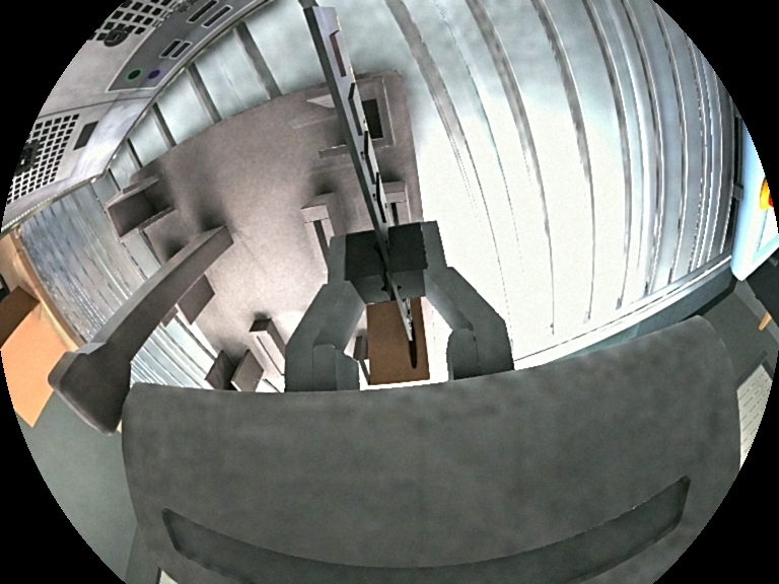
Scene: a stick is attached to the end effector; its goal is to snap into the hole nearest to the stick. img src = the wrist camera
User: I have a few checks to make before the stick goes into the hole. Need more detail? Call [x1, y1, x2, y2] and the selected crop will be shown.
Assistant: [250, 130, 530, 410]
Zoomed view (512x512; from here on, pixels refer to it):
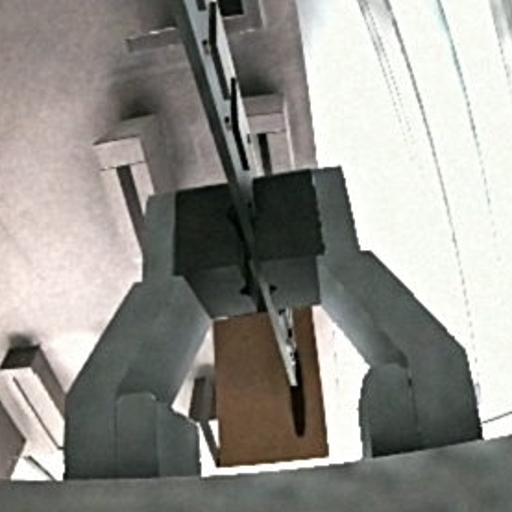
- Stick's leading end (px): (289, 336)
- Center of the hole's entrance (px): (294, 383)
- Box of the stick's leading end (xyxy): [282, 291, 296, 385]
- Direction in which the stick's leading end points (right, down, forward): [0.18, 0.49, 0.85]
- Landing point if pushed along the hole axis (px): (291, 344)

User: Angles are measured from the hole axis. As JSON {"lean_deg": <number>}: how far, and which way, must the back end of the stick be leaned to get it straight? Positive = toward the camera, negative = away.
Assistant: {"lean_deg": 5}

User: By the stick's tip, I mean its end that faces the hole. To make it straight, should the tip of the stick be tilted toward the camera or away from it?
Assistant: The tip should be tilted 5° away from the camera.

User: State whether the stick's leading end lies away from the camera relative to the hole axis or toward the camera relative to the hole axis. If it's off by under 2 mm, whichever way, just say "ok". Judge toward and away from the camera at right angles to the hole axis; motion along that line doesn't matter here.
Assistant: Away
